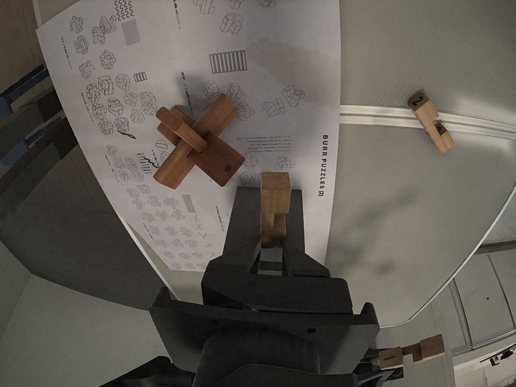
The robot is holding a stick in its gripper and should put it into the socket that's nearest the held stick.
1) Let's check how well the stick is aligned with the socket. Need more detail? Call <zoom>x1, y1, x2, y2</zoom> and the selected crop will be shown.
<zoom>210, 160, 330, 280</zoom>
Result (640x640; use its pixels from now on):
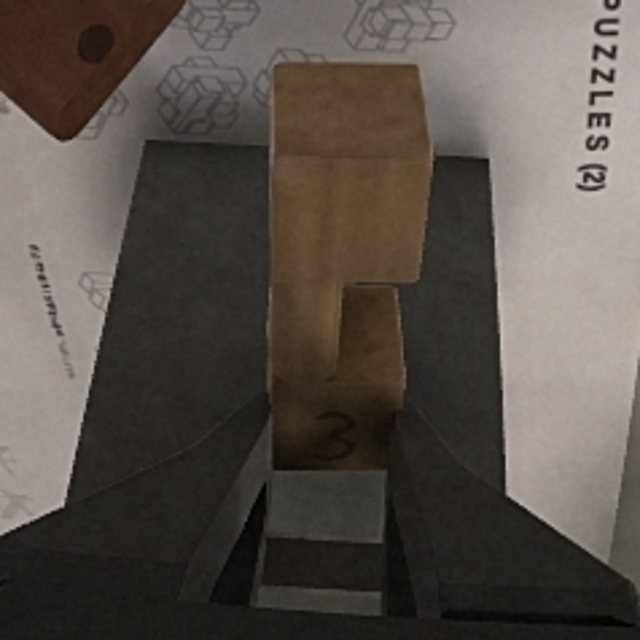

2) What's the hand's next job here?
Twist the stick 5° clockwise, as seen from its rear end. Then push it straight in.

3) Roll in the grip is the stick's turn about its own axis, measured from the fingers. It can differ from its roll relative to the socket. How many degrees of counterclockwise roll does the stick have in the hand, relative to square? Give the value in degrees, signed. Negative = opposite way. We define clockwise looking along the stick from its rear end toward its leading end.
6

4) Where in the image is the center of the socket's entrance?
(323, 478)

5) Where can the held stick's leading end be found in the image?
(329, 423)

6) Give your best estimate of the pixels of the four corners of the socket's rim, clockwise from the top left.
(262, 422), (391, 429), (388, 537), (251, 529)

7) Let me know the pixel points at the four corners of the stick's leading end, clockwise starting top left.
(267, 376), (386, 376), (394, 473), (268, 474)

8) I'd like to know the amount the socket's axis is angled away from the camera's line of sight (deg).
35°

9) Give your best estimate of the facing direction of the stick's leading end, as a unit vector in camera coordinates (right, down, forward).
[0.00, 0.74, 0.67]

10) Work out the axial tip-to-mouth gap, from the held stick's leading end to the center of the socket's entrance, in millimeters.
15.1 mm
